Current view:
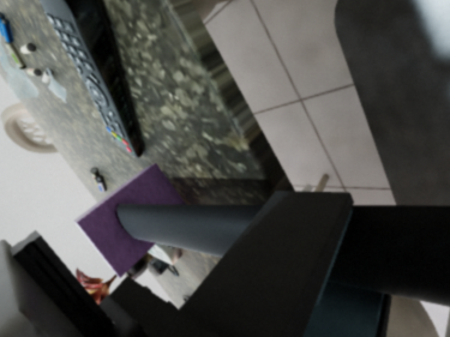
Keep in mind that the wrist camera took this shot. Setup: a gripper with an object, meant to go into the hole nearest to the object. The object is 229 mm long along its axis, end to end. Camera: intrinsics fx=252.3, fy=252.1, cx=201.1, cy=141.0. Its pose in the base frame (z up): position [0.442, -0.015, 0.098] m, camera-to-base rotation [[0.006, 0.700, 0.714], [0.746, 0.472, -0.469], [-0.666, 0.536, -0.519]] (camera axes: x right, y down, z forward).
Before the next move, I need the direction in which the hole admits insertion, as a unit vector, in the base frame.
[0.77, -0.64, 0.00]

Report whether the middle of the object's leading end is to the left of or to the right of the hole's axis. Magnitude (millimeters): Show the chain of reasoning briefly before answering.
Leading end at (127, 224), hole at (126, 223)
Gap along the axis ≈ 5.6 mm
Pushed straight in, it lands at (126, 224)
Its miss has a component of 0.5 px to the left
Scale that way ≈ 1.12 px/mm
Offset = 0.5 / 1.12 = 0.4 mm
So: 0.4 mm left

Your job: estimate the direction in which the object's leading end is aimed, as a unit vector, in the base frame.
[0.62, -0.76, 0.17]

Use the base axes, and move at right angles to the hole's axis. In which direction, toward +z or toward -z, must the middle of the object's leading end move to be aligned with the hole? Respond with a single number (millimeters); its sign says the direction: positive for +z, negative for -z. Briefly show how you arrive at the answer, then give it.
Move to the right ≈ 0.4 mm, along [0.42, 0.50, -0.76]
Move toward the bottom of the picture ≈ -0.3 mm, along [0.48, 0.58, 0.65]
z: 0.4 × -0.76 + -0.3 × 0.65 = -0.5 mm
So: -0.5

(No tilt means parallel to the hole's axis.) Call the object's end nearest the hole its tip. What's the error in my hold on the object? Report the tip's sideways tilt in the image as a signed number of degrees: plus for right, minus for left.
-15°

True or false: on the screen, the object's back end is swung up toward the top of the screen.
False

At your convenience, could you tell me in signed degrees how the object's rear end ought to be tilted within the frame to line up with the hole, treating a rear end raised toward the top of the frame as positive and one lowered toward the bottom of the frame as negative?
+2°
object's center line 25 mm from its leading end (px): (141, 226)
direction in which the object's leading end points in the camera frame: [-0.68, 0.17, 0.72]
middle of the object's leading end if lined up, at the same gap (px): (128, 224)
